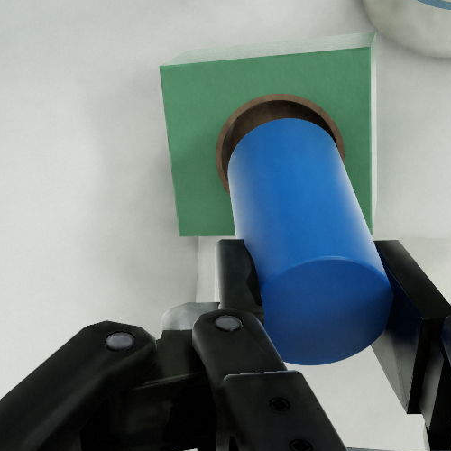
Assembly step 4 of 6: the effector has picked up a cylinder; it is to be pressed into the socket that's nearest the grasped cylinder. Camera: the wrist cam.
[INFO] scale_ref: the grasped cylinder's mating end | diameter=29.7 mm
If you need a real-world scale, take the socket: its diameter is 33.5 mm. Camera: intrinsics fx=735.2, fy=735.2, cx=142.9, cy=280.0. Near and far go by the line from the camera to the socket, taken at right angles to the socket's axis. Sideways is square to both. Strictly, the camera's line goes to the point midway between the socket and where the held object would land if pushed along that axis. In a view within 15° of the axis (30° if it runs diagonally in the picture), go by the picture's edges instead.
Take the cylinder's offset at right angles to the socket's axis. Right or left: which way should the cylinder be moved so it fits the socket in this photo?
left
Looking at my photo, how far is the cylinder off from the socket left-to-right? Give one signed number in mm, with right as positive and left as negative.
+2 mm
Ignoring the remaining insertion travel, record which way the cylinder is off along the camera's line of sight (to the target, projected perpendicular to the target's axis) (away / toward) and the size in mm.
Toward, 3 mm
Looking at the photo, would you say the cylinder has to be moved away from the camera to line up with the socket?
Yes
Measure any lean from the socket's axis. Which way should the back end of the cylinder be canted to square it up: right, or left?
It should be canted left.
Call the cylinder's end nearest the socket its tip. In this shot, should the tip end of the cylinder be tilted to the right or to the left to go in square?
It should be tilted to the right.
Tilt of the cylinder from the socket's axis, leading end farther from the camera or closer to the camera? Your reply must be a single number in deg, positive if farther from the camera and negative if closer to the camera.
-5
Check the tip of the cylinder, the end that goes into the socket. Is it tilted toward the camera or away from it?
Toward the camera
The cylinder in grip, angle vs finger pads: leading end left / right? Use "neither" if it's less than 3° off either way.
neither
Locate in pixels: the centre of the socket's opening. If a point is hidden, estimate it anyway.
(278, 158)
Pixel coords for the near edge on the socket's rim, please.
(307, 106)
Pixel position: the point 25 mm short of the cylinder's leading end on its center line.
(296, 219)
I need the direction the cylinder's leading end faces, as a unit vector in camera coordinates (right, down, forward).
[0.02, -0.62, 0.79]
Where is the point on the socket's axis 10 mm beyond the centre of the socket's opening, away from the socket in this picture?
(272, 168)
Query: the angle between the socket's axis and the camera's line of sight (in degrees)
18
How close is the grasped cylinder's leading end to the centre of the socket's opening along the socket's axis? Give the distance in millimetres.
14 mm
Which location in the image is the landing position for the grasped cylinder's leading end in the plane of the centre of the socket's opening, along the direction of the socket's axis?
(290, 154)
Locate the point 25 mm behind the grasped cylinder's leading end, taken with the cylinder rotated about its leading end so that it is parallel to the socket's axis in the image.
(267, 197)
